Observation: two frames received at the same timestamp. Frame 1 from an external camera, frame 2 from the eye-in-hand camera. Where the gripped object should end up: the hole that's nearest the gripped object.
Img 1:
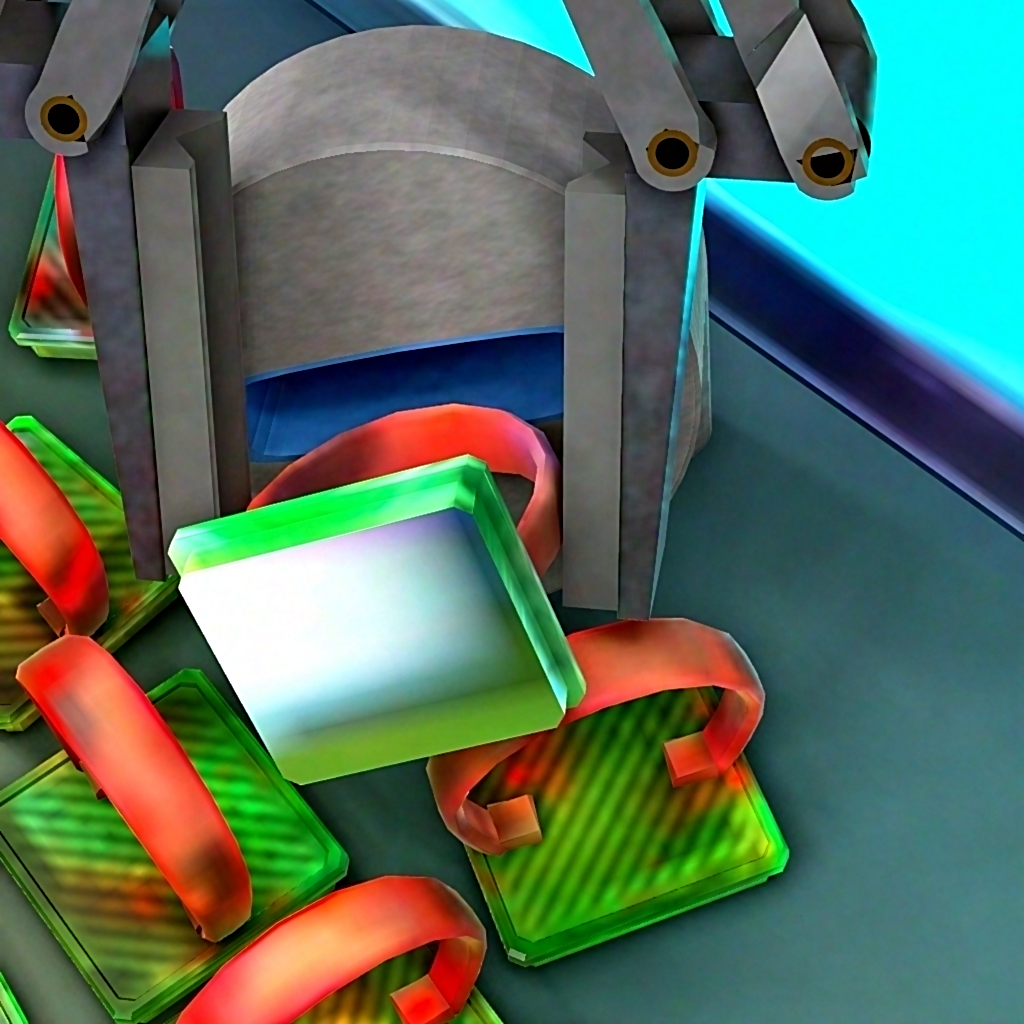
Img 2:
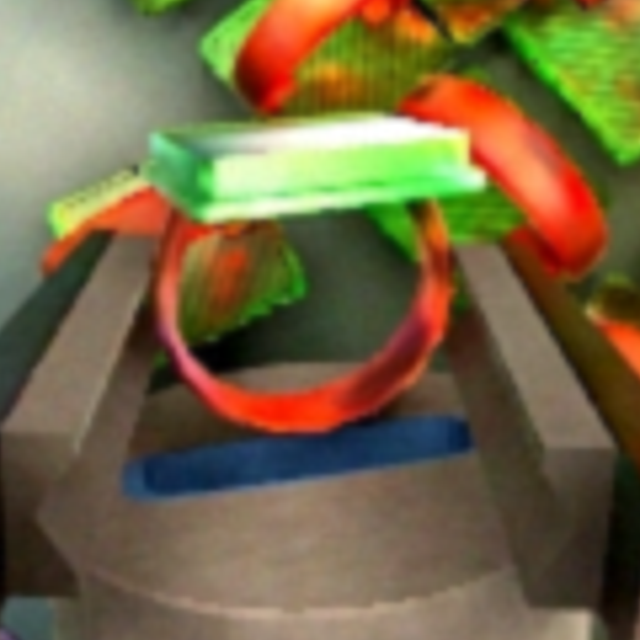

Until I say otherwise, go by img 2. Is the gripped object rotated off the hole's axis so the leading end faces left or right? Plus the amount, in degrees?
0°
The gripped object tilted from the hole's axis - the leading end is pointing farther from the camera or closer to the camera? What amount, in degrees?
Farther, 1°
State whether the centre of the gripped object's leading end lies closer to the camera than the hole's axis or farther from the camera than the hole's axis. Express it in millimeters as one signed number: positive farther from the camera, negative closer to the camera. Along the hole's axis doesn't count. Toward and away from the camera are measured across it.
6.3
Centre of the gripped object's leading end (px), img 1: (414, 440)
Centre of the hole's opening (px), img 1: (414, 395)
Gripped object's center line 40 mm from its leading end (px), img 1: (381, 614)
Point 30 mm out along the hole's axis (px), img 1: (389, 523)
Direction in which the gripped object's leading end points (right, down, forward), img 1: [0.08, -0.60, 0.80]
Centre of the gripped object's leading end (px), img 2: (312, 422)
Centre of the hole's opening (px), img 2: (313, 453)
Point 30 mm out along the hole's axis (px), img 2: (305, 265)
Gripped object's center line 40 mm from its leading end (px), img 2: (301, 180)
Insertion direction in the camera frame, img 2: [0.04, 0.99, 0.11]
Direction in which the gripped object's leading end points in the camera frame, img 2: [0.05, 0.99, 0.12]
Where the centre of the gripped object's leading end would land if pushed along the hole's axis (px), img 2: (313, 435)
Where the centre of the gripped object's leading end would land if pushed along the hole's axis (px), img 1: (416, 431)
